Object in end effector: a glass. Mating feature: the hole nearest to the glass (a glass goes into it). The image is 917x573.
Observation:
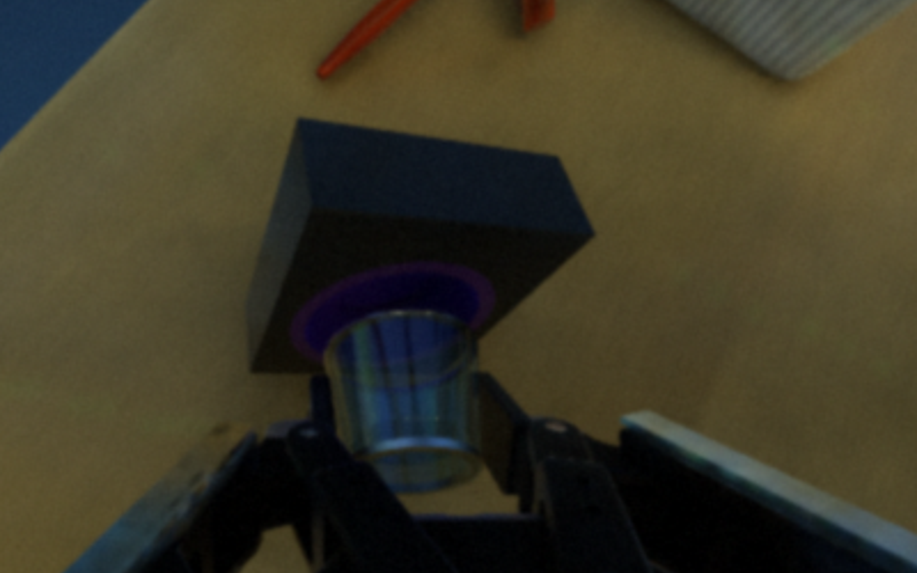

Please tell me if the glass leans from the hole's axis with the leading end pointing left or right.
Right
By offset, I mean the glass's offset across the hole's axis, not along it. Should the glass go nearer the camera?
Yes
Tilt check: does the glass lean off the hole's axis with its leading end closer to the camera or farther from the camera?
Farther
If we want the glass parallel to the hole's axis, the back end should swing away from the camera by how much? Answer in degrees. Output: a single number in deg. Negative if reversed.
8
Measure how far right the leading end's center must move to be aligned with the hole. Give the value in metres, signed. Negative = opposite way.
-0.0005
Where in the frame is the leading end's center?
x=399, y=354
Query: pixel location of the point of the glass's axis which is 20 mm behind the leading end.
x=405, y=409
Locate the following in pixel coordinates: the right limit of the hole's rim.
x=479, y=304
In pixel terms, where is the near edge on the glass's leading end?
x=390, y=308
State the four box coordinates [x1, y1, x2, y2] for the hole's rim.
[305, 272, 479, 362]
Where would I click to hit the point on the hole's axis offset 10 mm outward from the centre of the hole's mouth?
x=397, y=351
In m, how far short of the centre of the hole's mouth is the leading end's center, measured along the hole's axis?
0.0068 m
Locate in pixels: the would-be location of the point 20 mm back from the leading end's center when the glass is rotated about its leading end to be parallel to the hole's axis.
x=412, y=412
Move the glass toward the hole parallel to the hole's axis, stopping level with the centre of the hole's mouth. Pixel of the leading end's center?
x=395, y=336
